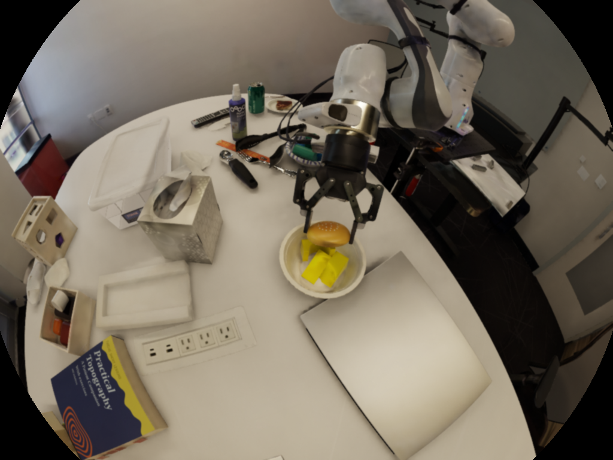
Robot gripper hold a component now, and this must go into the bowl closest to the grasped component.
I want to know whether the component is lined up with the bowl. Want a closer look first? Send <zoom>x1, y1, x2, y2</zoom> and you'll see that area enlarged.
<zoom>240, 180, 400, 340</zoom>
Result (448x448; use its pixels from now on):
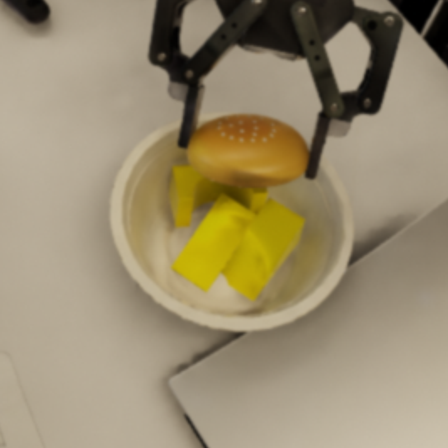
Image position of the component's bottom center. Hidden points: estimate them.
[247, 158]
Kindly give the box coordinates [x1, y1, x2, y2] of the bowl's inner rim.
[122, 120, 342, 317]
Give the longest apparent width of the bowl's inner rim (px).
223
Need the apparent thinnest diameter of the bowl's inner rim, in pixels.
192
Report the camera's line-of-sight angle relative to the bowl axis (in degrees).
31
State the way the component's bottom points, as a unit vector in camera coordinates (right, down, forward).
[-0.02, 0.89, 0.45]
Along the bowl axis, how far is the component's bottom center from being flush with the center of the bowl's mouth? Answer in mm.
27.3 mm
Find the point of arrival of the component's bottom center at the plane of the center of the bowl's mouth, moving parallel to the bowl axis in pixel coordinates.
[239, 181]
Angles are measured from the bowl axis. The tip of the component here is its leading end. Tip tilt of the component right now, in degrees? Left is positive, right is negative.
-13°
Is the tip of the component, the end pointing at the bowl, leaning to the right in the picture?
Yes
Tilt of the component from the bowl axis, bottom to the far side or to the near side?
Near side
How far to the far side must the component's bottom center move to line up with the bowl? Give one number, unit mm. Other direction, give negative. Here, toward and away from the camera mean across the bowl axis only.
-21.3
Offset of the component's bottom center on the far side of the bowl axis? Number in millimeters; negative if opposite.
21.3
